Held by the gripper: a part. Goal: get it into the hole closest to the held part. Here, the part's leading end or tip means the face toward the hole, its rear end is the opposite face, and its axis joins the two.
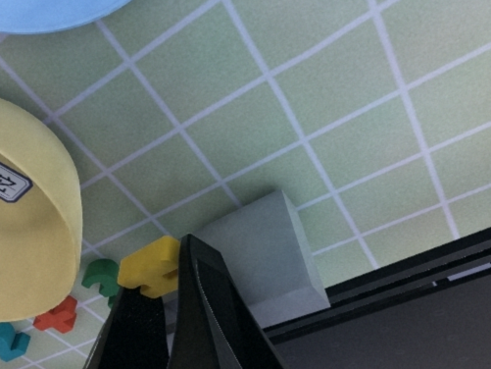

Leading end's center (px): (178, 277)
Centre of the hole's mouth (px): (190, 304)
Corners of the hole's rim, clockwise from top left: (163, 303), (220, 280), (221, 304), (160, 327)
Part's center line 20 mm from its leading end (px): (144, 261)
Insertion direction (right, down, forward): [0.62, 0.68, 0.40]
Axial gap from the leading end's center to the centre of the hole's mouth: 16 mm
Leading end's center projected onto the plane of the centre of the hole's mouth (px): (199, 295)
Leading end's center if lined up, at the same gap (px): (169, 286)
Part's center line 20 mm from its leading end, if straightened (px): (149, 253)

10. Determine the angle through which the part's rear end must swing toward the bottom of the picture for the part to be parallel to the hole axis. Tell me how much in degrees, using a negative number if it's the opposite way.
-12

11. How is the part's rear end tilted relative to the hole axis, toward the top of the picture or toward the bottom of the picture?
Down

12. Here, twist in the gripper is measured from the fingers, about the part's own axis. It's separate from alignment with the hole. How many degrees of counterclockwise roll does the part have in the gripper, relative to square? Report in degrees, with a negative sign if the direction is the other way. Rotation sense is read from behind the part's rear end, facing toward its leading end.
-11

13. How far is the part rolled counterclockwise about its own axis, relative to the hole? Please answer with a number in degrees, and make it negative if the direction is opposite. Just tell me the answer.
-7

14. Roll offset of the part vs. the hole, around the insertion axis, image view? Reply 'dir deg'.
cw 7

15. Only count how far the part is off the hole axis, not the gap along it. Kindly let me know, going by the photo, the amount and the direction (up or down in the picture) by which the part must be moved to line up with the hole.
Down, 6 mm

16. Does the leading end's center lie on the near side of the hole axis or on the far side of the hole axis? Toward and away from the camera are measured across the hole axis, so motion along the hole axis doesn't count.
Near side
